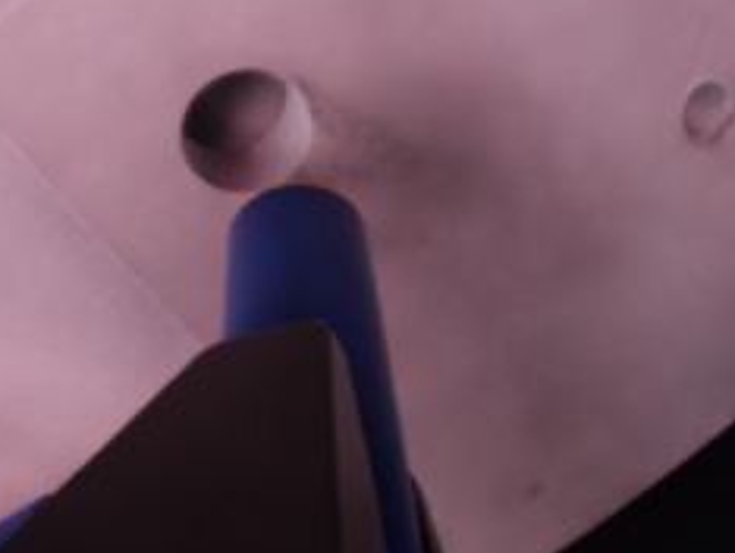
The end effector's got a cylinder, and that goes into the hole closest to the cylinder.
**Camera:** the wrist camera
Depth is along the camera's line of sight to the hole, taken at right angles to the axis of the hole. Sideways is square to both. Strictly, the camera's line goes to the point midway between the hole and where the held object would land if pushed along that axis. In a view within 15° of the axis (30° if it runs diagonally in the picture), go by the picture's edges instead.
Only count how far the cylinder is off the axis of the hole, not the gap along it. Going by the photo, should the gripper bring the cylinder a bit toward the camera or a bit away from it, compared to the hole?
A bit toward the camera, 5.2 mm.

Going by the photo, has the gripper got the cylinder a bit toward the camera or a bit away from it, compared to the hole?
A bit away from the camera, 5.2 mm.

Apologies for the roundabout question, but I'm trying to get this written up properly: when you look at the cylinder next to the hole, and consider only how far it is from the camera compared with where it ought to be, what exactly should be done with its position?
Move it closer to the camera

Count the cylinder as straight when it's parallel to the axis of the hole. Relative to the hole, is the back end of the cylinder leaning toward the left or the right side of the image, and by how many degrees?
Toward the left side, 13 degrees

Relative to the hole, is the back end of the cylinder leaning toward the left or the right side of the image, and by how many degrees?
Toward the left side, 13 degrees

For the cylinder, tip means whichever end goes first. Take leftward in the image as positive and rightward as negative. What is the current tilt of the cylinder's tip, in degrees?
-13°
